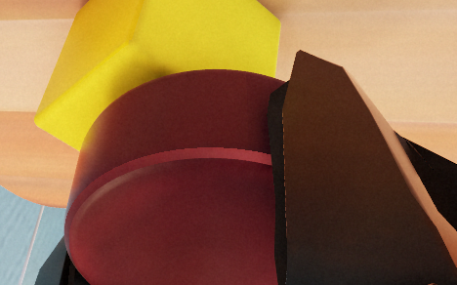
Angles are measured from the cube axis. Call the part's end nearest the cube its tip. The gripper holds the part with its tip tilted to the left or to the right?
The tip is tilted to the left.

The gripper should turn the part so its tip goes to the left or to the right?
So the tip goes to the right.

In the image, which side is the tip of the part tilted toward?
Left

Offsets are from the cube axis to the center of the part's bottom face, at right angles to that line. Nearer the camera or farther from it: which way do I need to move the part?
Farther from it.

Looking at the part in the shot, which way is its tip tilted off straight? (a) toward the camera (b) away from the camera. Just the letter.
b

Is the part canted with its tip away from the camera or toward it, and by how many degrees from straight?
Tip away from the camera, 10°

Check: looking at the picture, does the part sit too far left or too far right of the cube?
Too far right
